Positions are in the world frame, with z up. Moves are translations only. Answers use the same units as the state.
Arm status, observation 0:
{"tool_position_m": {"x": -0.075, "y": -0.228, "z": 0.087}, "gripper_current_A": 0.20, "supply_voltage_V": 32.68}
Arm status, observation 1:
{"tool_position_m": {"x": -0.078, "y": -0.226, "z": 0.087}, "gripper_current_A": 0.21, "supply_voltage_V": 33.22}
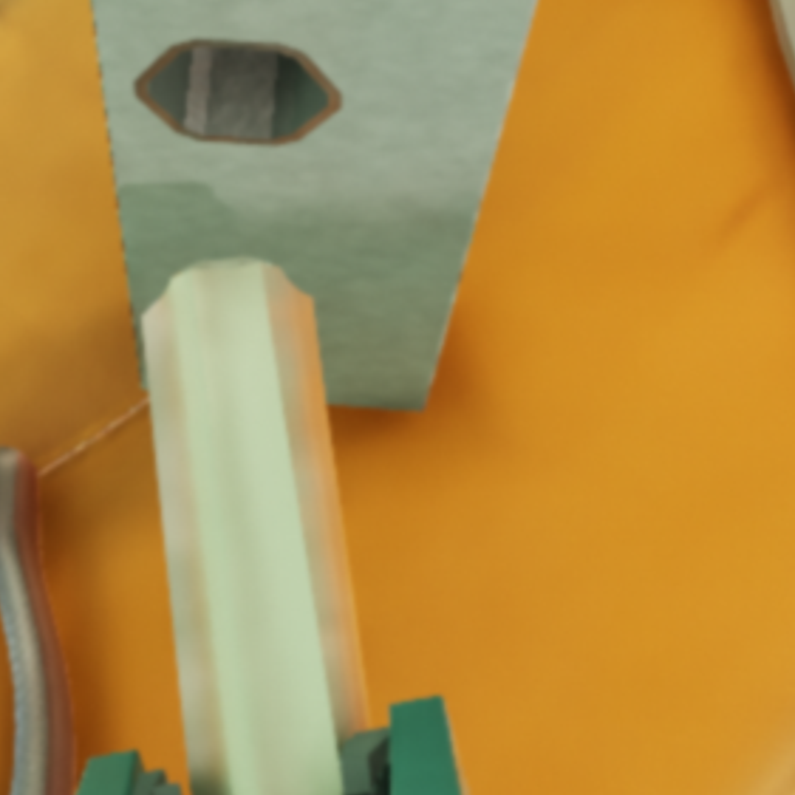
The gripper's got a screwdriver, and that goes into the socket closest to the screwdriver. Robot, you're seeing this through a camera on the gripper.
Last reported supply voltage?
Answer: 33.22 V
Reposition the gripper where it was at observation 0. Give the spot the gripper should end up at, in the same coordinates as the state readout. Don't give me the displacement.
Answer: {"x": -0.075, "y": -0.228, "z": 0.087}
